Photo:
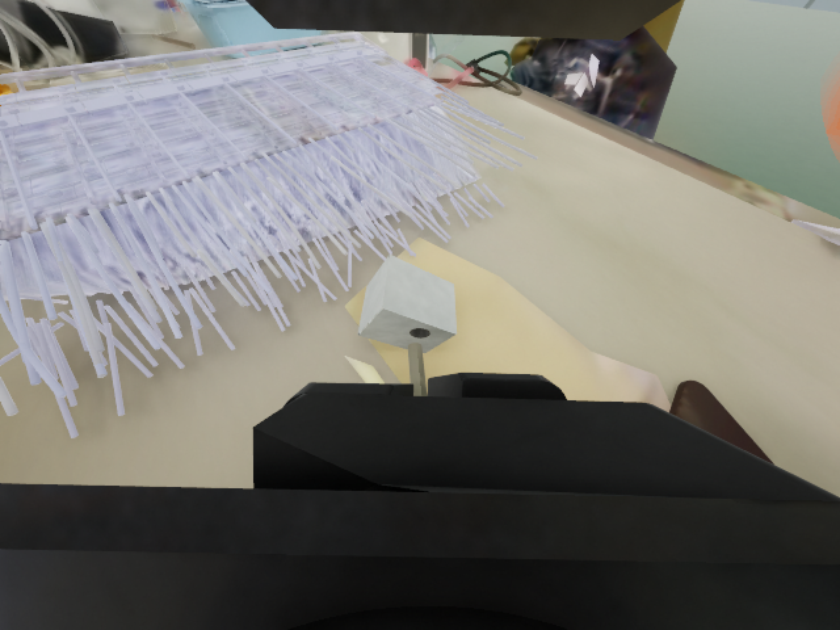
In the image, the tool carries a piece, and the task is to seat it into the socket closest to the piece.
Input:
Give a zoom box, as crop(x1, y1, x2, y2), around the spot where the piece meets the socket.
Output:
crop(340, 290, 480, 430)
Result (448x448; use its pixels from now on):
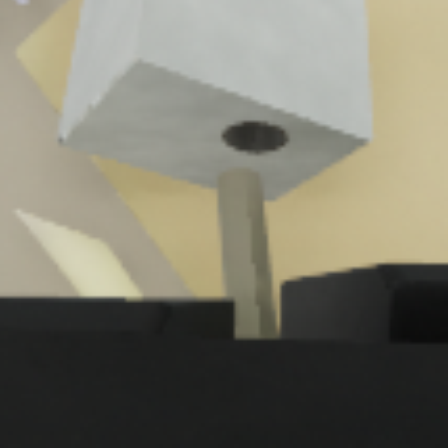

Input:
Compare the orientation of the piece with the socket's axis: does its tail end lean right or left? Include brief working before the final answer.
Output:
Leading end at [238, 177]
20 mm back along its center line: [248, 289]
If it were straight, that would be at [233, 289]
The difference has a component of 15.2 px right
At about 6.2 px/mm, that's 15.2 / 6.2 = 2.5 mm
Its tail end leans asin(2.5 / 20) = 7° that way, so its leading end points left
=> right

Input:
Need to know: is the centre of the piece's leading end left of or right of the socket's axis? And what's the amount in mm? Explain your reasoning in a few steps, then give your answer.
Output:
Leading end at [238, 177], socket at [254, 137]
Gap along the axis ≈ 9.6 mm
Pushed straight in, it lands at [240, 129]
Its miss has a component of 14.5 px left
Scale that way ≈ 5.46 px/mm
Offset = 14.5 / 5.46 = 2.7 mm
=> left, 2.7 mm

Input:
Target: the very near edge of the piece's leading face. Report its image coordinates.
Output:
[238, 167]

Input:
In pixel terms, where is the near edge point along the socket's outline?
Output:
[255, 123]

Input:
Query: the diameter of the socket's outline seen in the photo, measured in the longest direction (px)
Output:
57 px

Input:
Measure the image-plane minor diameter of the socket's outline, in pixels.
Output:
27 px

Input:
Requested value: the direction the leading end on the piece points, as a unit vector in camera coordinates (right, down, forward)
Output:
[-0.09, -0.84, 0.54]

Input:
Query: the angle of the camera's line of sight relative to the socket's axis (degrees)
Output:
61°
